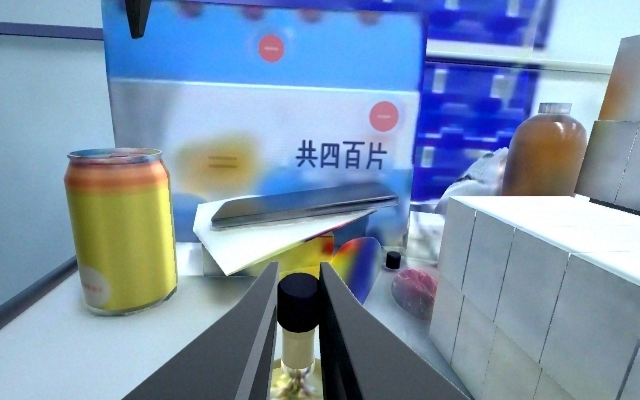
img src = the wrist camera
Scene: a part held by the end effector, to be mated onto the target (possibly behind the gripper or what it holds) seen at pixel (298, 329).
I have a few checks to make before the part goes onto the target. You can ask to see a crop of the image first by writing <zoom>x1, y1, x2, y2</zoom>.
<zoom>250, 280, 350, 380</zoom>
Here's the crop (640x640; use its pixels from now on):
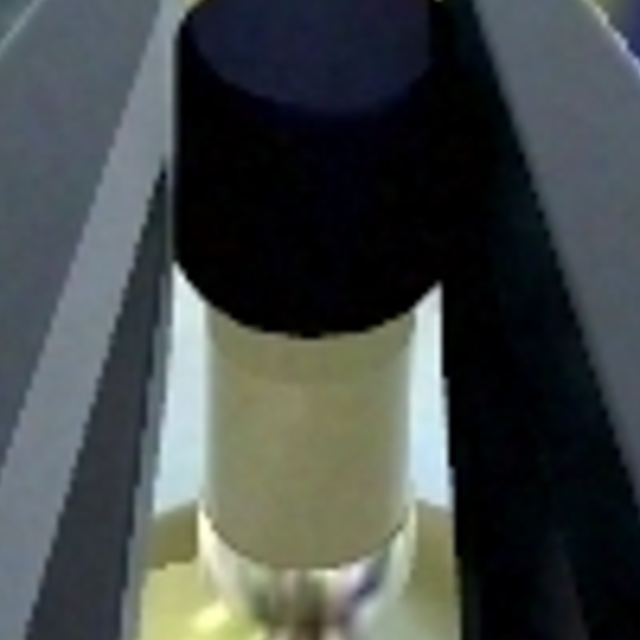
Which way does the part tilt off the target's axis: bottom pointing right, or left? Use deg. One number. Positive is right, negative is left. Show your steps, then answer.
Bottom at (314, 242)
10 mm back along its center line: (319, 88)
If it were straight, that would be at (318, 76)
The difference has a component of 0.5 px right
At about 19.11 px/mm, that's 0.5 / 19.11 = 0.0 mm
Its tail end leans asin(0.0 / 10) = 0° that way
=> 0
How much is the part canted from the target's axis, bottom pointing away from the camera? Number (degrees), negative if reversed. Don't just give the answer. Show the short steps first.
If it were straight, the part would be seen about 55° from end-on
It's seen about 49° from end-on
Its tail end leans 55 - 49 = 6° closer to the camera, so its bottom points farther from the camera
=> 6
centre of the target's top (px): (311, 315)
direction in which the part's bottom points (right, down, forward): [-0.05, 0.93, 0.36]
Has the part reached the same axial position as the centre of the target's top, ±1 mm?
no
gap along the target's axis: 5.1 mm
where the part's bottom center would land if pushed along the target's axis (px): (312, 323)
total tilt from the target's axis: 6°
